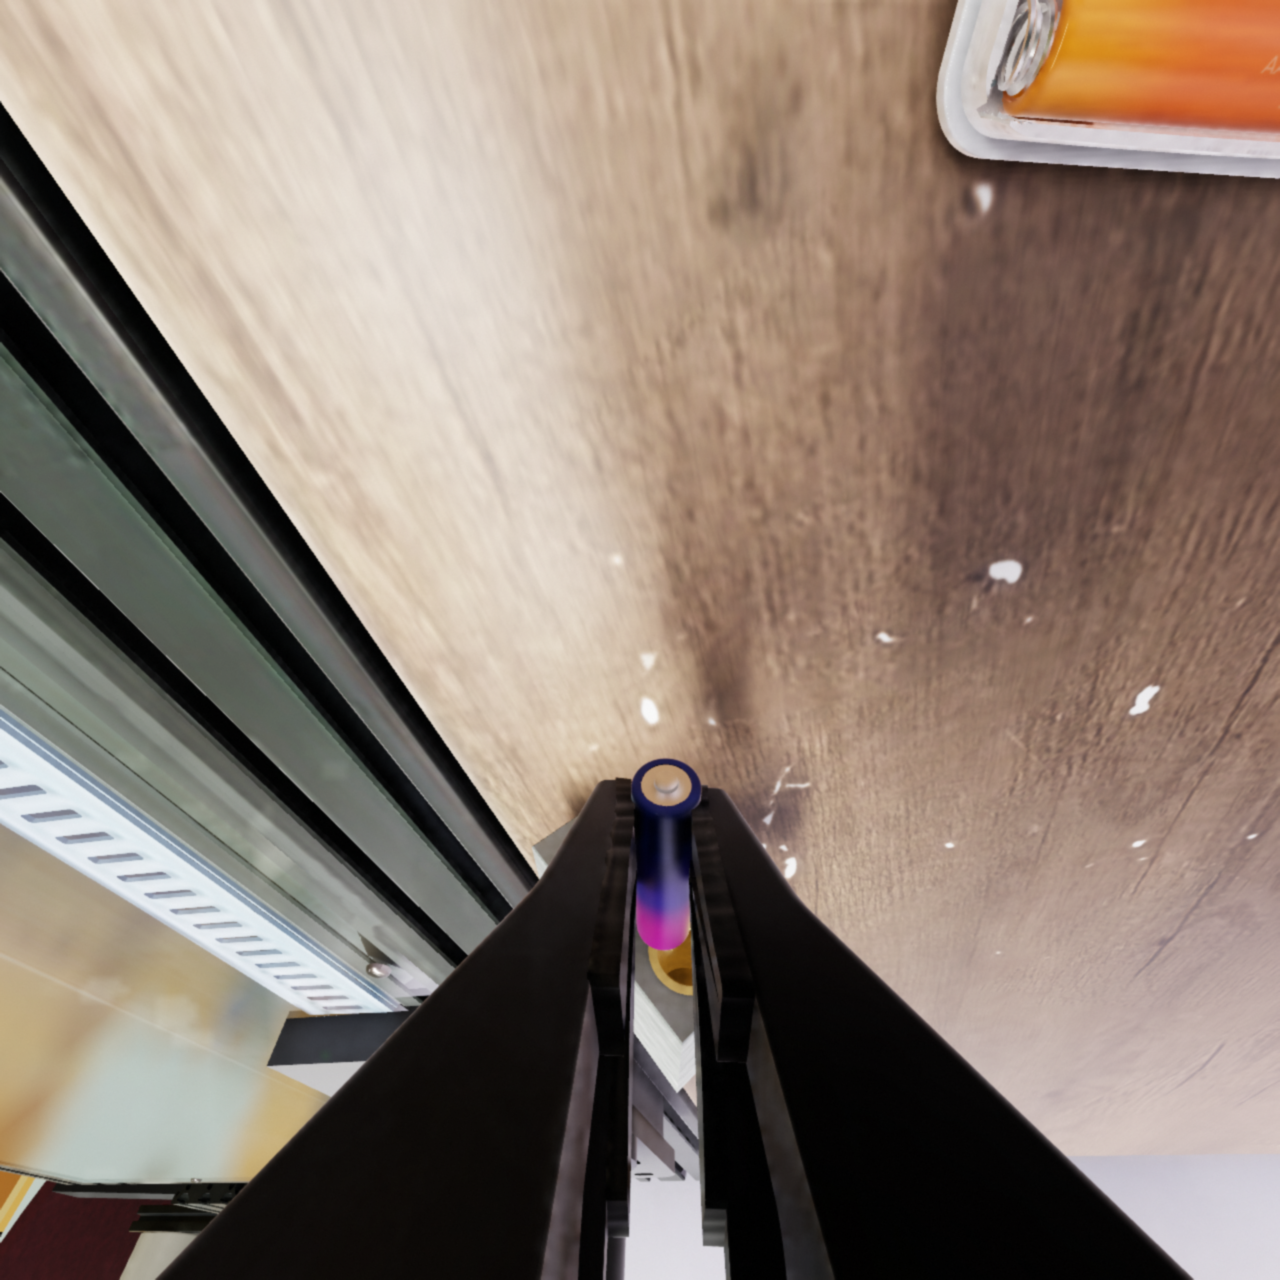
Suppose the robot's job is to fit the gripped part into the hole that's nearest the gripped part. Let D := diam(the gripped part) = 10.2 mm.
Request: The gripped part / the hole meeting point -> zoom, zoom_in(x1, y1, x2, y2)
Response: zoom_in(560, 780, 770, 990)
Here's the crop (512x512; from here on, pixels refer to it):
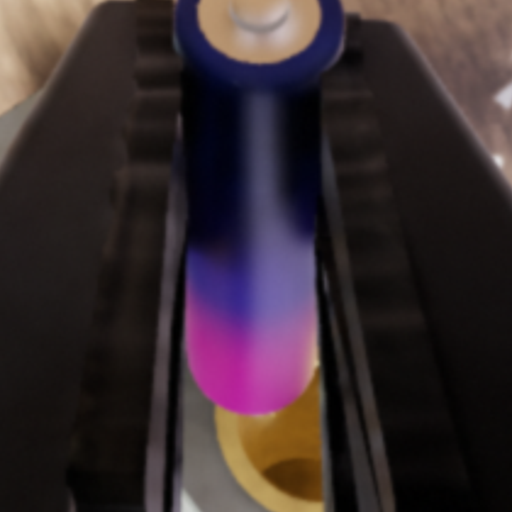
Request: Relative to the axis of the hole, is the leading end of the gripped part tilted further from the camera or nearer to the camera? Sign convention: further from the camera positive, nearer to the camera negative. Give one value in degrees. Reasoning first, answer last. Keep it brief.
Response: Leading end at (251,352)
30 mm back along its center line: (256,138)
If it were straight, that would be at (258,142)
The difference has a component of 4.3 px further from the camera
At about 13.81 px/mm, that's 4.3 / 13.81 = 0.3 mm
Its tail end leans asin(0.3 / 30) = 1° that way, so its leading end points nearer to the camera
So: -1
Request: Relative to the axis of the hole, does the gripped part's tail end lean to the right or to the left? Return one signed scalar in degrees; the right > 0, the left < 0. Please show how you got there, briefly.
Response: Leading end at (251,352)
30 mm back along its center line: (256,138)
If it were straight, that would be at (258,142)
The difference has a component of 2.3 px to the left
At about 15.41 px/mm, that's 2.3 / 15.41 = 0.1 mm
Its tail end leans asin(0.1 / 30) = 0° that way
So: 0
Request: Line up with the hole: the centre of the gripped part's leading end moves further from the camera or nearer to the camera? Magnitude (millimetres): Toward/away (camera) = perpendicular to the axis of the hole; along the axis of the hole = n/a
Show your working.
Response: Leading end at (251,352), hole at (316,413)
Gap along the axis ≈ 11.5 mm
Pushed straight in, it lands at (250,414)
Its miss has a component of 8.7 px nearer to the camera
Scale that way ≈ 12.46 px/mm
Offset = 8.7 / 12.46 = 0.7 mm
So: Further, 0.7 mm
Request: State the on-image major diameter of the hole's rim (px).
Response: 173 px
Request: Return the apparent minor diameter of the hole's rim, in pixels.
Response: 160 px
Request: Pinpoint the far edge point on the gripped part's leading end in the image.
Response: (257,289)
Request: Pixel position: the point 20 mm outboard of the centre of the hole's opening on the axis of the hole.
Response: (328,299)
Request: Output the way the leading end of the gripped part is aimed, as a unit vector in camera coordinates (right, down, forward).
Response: [0.02, 0.77, 0.64]
